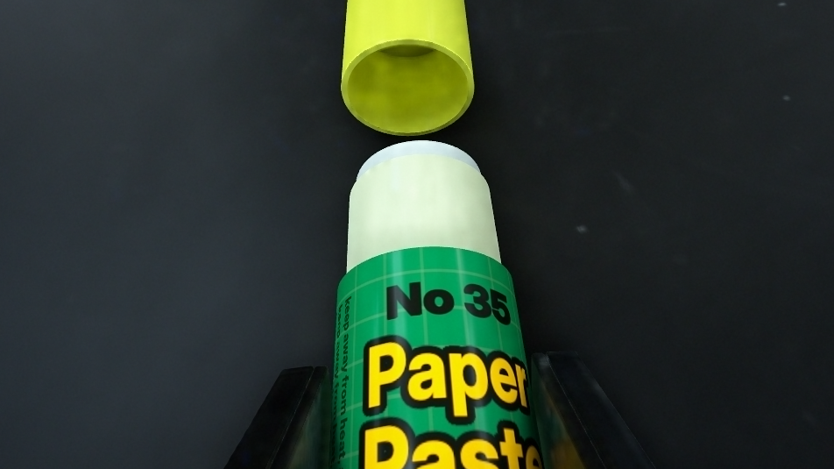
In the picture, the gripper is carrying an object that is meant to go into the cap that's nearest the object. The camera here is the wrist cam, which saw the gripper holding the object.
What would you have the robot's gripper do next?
Swing the object's rear end 5° farther from the camera, pivoting on its leading end. Move the object 1.8 mm left and 2.6 mm farther from the camera. Then guide it straight in.
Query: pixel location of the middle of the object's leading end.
(418, 182)
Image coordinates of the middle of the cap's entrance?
(408, 93)
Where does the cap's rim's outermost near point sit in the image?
(406, 44)
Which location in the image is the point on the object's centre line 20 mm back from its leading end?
(424, 269)
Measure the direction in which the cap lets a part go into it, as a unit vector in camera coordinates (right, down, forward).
[-0.04, -0.87, 0.49]
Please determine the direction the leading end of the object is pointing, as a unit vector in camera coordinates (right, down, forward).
[-0.06, -0.82, 0.57]
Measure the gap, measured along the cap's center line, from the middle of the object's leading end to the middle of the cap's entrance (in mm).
26.7
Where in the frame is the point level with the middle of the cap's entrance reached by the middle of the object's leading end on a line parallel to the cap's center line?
(415, 84)
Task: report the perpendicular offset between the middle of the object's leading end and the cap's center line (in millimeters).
3.2
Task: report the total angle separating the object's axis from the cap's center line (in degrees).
5
